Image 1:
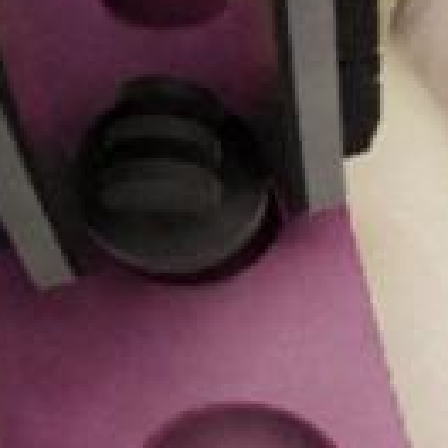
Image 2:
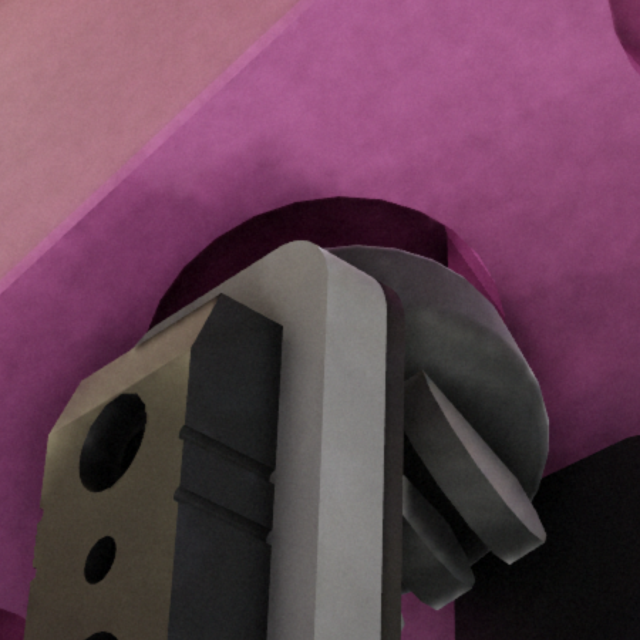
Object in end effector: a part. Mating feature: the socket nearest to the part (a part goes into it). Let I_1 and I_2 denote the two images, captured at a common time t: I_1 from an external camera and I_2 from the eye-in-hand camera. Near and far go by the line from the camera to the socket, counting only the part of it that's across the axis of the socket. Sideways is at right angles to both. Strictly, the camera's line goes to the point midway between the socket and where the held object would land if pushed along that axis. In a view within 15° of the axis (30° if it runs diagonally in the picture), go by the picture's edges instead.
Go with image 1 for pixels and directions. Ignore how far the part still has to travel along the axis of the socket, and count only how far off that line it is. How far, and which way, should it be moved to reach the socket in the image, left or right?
1.9 mm right
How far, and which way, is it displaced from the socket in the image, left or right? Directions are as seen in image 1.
1.9 mm left
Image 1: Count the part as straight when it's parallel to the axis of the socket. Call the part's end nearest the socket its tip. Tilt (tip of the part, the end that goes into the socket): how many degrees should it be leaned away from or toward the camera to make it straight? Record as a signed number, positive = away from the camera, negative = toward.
3°
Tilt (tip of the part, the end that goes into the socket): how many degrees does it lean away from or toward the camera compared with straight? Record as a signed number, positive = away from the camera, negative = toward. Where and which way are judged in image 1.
-3°
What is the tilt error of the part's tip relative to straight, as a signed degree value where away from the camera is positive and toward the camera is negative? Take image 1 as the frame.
-3°
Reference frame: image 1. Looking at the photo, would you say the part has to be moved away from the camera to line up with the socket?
No
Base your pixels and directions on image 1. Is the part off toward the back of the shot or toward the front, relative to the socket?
Toward the back
